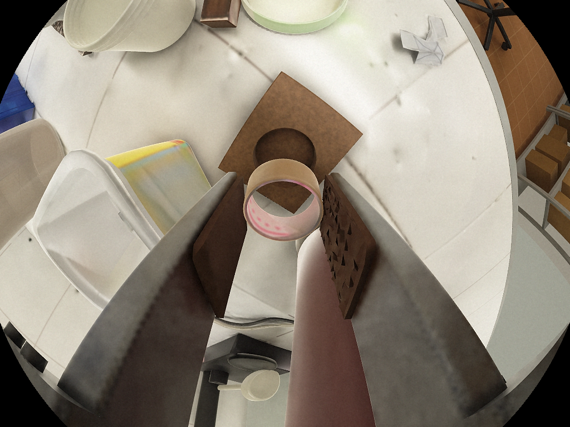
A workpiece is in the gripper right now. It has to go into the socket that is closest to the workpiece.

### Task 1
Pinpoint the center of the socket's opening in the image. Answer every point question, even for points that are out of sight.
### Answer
[284, 159]
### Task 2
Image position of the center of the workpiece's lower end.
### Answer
[283, 191]
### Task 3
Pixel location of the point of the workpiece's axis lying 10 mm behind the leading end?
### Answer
[282, 204]
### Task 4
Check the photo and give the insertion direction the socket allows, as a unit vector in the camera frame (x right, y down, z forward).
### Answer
[0.01, -0.54, 0.84]
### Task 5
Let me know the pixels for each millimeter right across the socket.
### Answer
1.7
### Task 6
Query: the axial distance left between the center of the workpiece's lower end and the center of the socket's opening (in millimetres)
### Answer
33
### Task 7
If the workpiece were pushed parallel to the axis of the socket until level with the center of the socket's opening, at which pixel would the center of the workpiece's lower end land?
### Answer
[284, 166]
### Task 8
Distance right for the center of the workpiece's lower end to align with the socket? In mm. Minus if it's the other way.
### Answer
0
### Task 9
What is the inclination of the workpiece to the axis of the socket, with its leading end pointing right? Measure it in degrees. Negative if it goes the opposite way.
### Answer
-1
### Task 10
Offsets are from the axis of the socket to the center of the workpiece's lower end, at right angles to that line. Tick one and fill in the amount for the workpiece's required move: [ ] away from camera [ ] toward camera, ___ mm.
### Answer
Toward camera, 4 mm
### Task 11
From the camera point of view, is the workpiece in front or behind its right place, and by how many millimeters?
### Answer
Behind, 4 mm
